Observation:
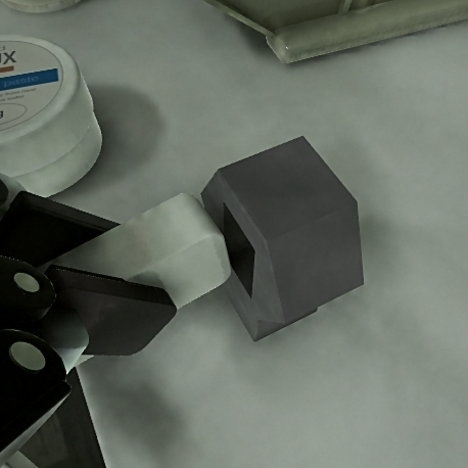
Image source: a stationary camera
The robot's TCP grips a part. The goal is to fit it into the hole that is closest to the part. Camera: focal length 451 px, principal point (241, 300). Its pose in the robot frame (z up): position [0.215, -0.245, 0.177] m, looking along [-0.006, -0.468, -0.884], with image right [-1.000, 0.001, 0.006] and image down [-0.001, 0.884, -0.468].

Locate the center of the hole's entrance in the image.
(238, 253)

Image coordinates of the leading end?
(214, 234)

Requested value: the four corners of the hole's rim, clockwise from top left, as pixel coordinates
(223, 200), (255, 250), (251, 299), (224, 256)

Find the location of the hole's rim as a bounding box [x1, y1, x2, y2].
[223, 200, 255, 299]

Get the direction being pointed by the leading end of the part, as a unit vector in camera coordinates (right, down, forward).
[0.86, -0.49, 0.15]

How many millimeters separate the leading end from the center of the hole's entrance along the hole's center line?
3 mm

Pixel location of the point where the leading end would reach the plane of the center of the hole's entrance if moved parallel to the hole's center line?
(225, 230)

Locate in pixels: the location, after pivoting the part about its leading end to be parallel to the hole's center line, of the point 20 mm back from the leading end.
(148, 263)

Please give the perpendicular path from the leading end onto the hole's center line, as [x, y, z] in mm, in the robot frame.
[-3.5, 6.5, -1.9]

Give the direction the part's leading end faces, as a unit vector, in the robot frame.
[-0.86, -0.50, 0.10]

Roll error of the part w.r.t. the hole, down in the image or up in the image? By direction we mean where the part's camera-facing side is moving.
up

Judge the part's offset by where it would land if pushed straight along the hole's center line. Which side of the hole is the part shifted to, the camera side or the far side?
The far side, 2 mm.

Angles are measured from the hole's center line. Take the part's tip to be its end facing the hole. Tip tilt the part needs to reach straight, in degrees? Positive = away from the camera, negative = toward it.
+4°

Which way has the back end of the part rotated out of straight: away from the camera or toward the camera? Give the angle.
Away from the camera, 4°

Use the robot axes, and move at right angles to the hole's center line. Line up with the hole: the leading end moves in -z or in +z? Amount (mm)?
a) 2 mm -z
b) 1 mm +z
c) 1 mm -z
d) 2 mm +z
a

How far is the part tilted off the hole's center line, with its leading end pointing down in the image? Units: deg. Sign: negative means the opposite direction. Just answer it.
-5

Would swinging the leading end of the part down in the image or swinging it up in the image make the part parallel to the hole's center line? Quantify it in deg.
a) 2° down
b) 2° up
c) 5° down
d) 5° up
c

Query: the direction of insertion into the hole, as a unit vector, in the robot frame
[-0.88, -0.47, 0.00]

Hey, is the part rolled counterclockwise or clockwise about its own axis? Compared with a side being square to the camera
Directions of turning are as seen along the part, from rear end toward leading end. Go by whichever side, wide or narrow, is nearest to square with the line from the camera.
counterclockwise
